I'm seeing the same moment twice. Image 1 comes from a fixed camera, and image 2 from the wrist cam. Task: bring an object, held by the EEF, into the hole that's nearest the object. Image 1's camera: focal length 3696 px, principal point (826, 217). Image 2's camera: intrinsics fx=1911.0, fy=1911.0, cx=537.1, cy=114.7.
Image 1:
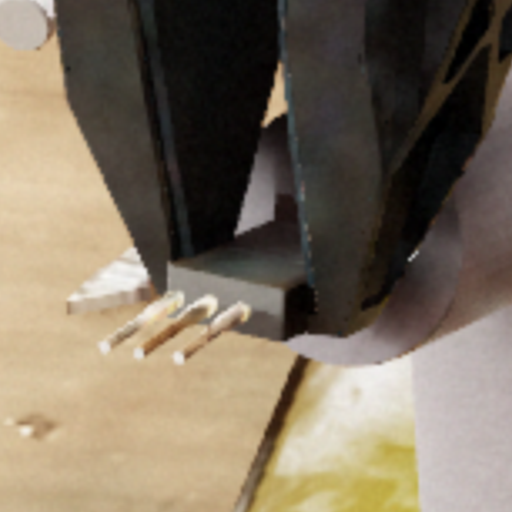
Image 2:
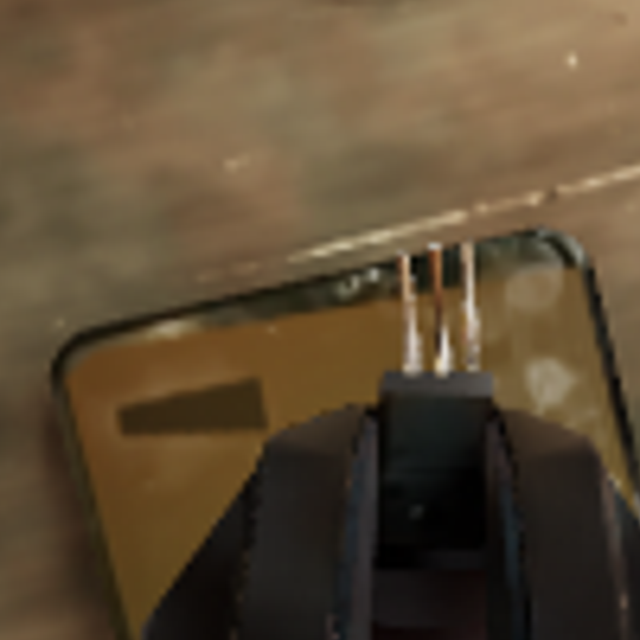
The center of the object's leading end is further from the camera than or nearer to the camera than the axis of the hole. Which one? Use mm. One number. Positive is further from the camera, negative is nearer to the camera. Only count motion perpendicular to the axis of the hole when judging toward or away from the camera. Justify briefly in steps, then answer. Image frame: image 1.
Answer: Image 1: leading end at (333, 257), hole at (339, 235)
Image 2: leading end at (424, 535), hole at (425, 554)
Let g be the gap along the axis, d the offset away from image 1's camera, and s the offset downward in image 1
s ≈ 1.4 mm
In image 1 it looks 1.2 mm out along the axis: 0.48 g + 0.88 d = 1.2
In image 2 it looks 1.9 mm out along the axis: 0.8 g + 0.3 d + 0.52 s = 1.9
Solving: g = 1.2 mm, d = 0.7 mm
=> 0.7

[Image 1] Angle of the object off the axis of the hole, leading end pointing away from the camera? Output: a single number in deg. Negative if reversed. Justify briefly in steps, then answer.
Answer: If it were straight, the object would be seen about 29° from end-on
It's seen about 32° from end-on
Its tail end leans 32 - 29 = 3° further from the camera, so its leading end points nearer to the camera
=> -3

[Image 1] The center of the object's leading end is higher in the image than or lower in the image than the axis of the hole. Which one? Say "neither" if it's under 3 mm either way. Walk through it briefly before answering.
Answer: Leading end at (333, 257), hole at (339, 235)
Gap along the axis ≈ 1.2 mm
Pushed straight in, it lands at (339, 254)
Its miss has a component of 17.2 px toward the bottom of the picture
Scale that way ≈ 11.84 px/mm
Offset = 17.2 / 11.84 = 1.5 mm
=> neither

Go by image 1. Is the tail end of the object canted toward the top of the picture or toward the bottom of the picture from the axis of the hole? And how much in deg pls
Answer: Down, 2°
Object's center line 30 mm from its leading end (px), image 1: (147, 345)
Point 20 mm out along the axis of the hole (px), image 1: (227, 280)
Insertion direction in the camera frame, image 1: [0.32, -0.17, 0.93]
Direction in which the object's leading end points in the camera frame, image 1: [0.35, -0.22, 0.91]
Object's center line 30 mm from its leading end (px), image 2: (434, 259)
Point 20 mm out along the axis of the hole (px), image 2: (426, 380)
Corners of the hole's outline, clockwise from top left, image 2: (362, 538), (489, 539), (490, 570), (359, 570)
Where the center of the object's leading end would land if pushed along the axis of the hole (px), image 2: (424, 544)
